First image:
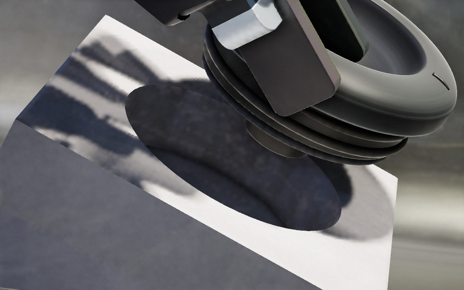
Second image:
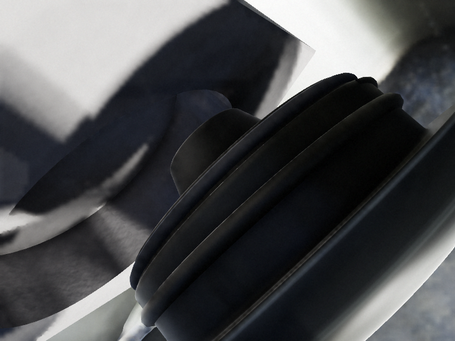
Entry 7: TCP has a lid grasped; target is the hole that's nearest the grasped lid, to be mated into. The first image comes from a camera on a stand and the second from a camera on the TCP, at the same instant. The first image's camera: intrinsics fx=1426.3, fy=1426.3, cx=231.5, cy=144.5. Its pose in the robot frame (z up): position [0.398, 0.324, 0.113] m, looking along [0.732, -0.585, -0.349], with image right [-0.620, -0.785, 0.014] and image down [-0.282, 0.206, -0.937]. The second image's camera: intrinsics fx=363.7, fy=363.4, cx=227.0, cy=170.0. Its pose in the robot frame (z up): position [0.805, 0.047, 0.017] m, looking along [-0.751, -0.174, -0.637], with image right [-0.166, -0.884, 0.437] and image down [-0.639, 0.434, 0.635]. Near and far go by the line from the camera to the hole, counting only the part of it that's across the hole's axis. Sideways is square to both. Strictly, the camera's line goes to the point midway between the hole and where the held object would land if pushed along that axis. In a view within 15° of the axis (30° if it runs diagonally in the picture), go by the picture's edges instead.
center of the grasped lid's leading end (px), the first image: (276, 136)
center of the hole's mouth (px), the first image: (234, 154)
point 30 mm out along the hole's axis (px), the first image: (280, 77)
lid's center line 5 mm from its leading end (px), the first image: (283, 124)
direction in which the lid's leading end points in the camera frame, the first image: [-0.44, 0.78, 0.45]
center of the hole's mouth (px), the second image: (131, 211)
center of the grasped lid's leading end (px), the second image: (206, 142)
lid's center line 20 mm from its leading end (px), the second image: (259, 198)
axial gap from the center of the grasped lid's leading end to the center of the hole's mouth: 3.1 mm
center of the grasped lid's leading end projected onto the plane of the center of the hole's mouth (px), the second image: (197, 135)
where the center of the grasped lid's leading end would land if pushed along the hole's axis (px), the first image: (271, 143)
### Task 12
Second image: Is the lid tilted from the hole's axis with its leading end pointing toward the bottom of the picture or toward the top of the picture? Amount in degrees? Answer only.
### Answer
5° up
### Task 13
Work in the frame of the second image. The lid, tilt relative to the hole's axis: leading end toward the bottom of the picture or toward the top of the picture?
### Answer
up
